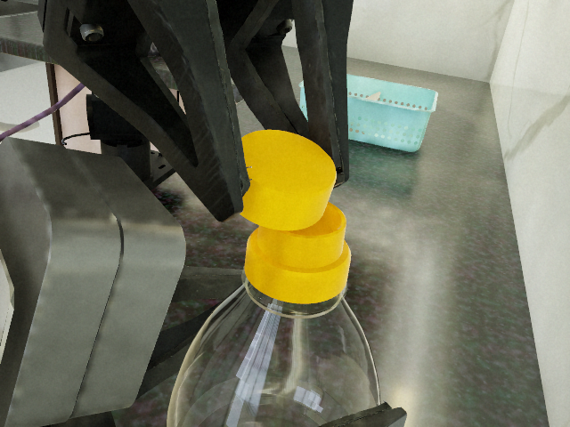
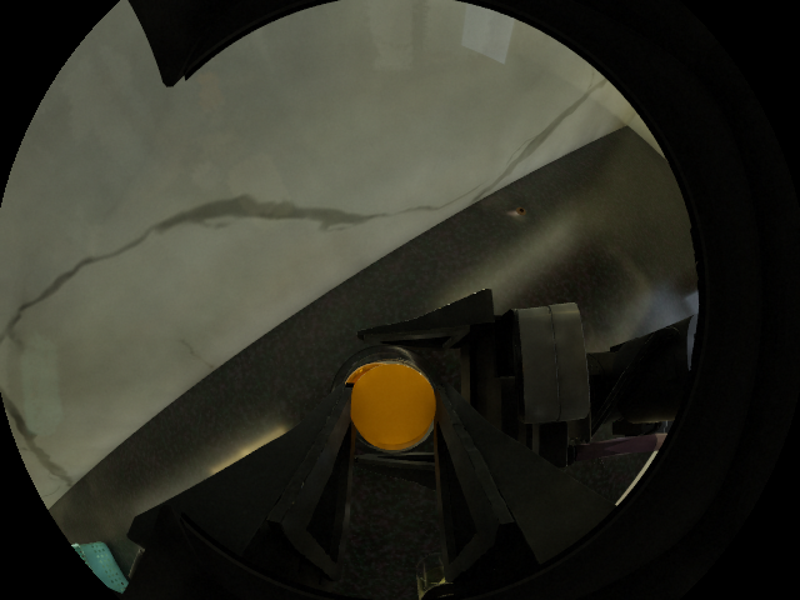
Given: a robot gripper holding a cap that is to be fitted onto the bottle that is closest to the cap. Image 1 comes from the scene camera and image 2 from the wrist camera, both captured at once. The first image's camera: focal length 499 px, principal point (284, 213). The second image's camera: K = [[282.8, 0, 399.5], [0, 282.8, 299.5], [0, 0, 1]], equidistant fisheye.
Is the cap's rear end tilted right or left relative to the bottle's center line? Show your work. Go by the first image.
Leading end at (275, 194)
10 mm back along its center line: (283, 167)
If it were straight, that would be at (279, 162)
The difference has a component of 5.4 px right
At about 3.69 px/mm, that's 5.4 / 3.69 = 1.5 mm
Its rear end leans asin(1.5 / 10) = 9° that way, so its leading end points left
Answer: right
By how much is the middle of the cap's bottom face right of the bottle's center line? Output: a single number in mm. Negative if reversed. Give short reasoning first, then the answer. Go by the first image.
Leading end at (275, 194), bottle at (304, 213)
Gap along the axis ≈ 5.4 mm
Pushed straight on, it lands at (273, 211)
Its miss has a component of 30.3 px left
Scale that way ≈ 3.47 px/mm
Offset = 30.3 / 3.47 = 8.7 mm
Answer: -8.7
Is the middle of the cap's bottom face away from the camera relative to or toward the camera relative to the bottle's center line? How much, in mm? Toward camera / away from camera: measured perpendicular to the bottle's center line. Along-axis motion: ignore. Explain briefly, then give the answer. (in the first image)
Leading end at (275, 194), bottle at (304, 213)
Gap along the axis ≈ 5.4 mm
Pushed straight on, it lands at (273, 211)
Its miss has a component of 1.1 px toward the camera
Scale that way ≈ 1.7 px/mm
Offset = 1.1 / 1.7 = 0.6 mm
Answer: 0.6 mm toward
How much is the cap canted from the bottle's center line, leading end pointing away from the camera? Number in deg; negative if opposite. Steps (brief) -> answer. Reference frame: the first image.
If it were straight, the cap would be seen about 62° from end-on
It's seen about 51° from end-on
Its rear end leans 62 - 51 = 11° toward the camera, so its leading end points away from the camera
Answer: 11
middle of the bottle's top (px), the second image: (375, 397)
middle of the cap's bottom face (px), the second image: (392, 411)
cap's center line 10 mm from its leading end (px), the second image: (392, 404)
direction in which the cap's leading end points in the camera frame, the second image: [-0.01, 0.58, 0.81]
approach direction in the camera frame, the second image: [0.01, 0.37, 0.93]
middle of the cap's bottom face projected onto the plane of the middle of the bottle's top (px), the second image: (393, 411)
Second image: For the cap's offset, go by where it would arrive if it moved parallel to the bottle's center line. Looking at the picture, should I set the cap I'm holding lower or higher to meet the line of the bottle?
higher
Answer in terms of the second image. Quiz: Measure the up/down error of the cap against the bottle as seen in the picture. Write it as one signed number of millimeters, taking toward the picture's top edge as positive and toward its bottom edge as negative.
-5.1 mm
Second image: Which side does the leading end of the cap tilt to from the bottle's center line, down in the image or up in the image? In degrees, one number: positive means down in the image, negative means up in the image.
14
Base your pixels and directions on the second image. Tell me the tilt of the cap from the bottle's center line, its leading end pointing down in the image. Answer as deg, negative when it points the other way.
14
